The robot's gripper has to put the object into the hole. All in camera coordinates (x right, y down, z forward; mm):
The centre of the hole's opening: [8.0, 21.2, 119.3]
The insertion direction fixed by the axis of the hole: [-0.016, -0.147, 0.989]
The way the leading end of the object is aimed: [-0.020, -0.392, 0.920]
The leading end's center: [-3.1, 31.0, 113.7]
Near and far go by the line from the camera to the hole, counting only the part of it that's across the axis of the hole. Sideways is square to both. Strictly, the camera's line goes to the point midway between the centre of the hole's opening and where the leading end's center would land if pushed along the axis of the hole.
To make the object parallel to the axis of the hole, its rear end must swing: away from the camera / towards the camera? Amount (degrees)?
15° towards
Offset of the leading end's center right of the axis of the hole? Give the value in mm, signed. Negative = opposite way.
-12
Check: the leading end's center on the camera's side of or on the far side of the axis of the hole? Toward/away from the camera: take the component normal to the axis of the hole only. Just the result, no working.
Far side
